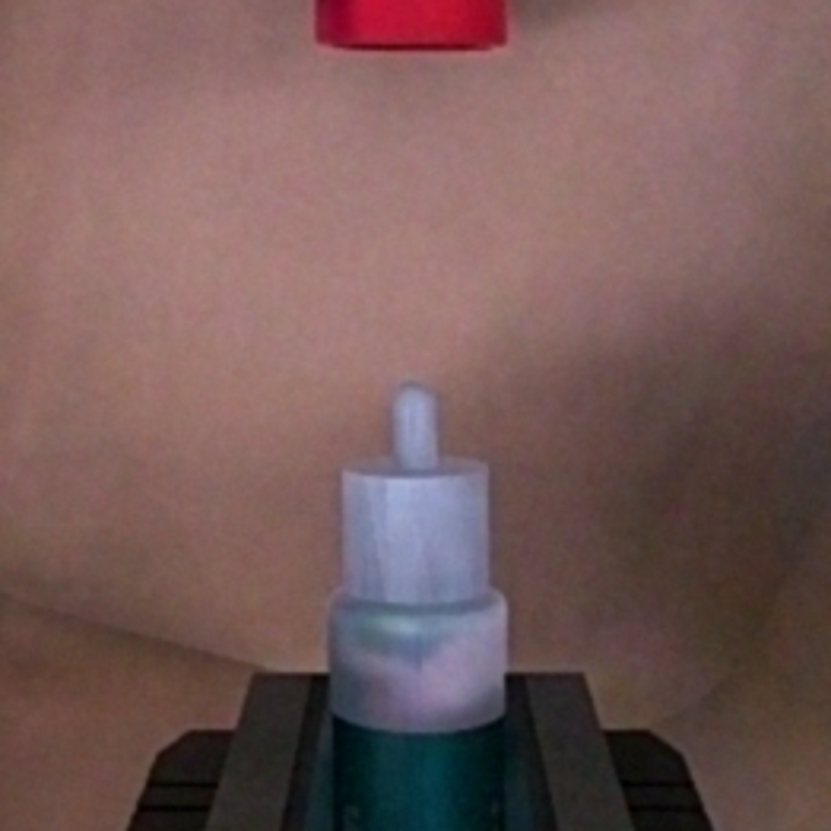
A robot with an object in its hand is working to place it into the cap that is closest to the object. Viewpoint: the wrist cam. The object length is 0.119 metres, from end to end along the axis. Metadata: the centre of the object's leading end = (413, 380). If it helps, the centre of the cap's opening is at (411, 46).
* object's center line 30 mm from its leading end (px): (417, 735)
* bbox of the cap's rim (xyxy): [329, 42, 492, 50]
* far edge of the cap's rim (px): (411, 50)
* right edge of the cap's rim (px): (494, 46)
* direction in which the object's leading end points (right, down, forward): [-0.01, -1.00, 0.01]
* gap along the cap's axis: 28 mm
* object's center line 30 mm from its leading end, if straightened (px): (414, 731)
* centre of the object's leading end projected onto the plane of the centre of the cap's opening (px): (413, 47)

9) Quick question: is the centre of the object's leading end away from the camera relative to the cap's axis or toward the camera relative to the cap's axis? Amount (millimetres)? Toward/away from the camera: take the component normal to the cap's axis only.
Unclear from this view: probably between 4 mm toward and 19 mm away. I'd look again from closer, or from another side.
